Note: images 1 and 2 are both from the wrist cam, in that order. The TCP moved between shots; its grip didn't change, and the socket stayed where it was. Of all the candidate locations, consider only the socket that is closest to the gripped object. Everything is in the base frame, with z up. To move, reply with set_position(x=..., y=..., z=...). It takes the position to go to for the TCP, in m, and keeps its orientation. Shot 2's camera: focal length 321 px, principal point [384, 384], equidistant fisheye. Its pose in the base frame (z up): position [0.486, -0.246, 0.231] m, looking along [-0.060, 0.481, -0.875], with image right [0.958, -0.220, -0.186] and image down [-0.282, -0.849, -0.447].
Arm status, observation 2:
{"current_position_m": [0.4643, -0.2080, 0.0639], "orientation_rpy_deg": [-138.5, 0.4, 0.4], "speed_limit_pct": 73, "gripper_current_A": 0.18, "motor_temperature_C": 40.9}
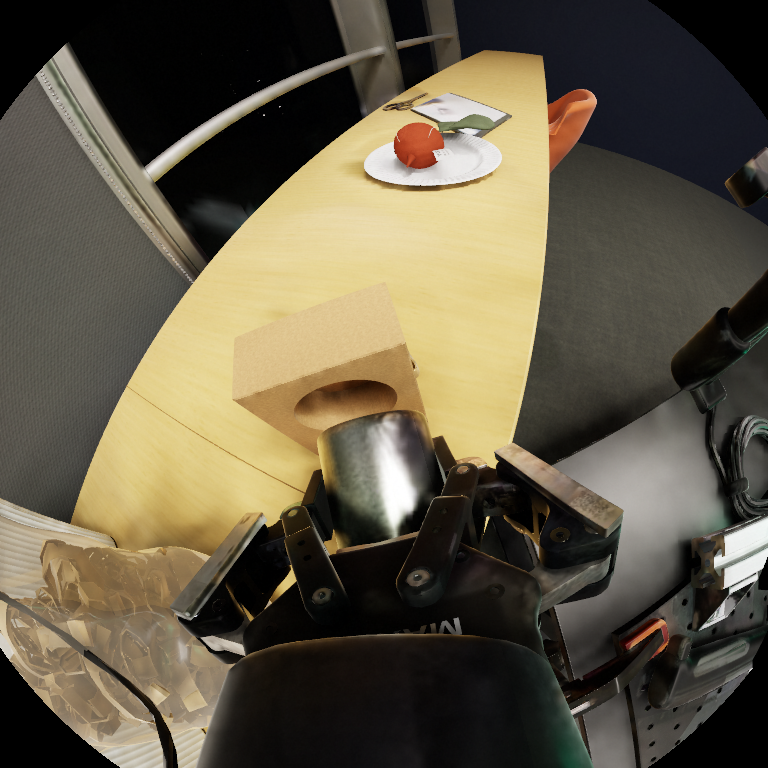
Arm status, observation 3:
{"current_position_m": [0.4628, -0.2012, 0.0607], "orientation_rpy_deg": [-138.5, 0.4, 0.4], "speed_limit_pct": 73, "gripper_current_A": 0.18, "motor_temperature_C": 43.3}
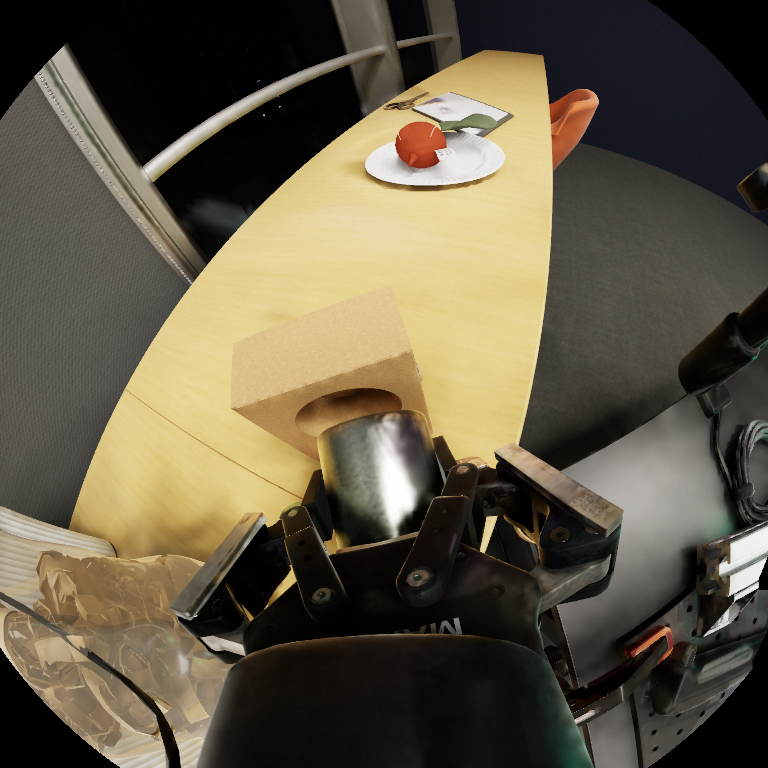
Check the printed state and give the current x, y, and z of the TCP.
[0.4628, -0.2012, 0.0607]
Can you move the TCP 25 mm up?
set_position(x=0.4628, y=-0.2012, z=0.0857)
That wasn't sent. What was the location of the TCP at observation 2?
[0.4643, -0.2080, 0.0639]
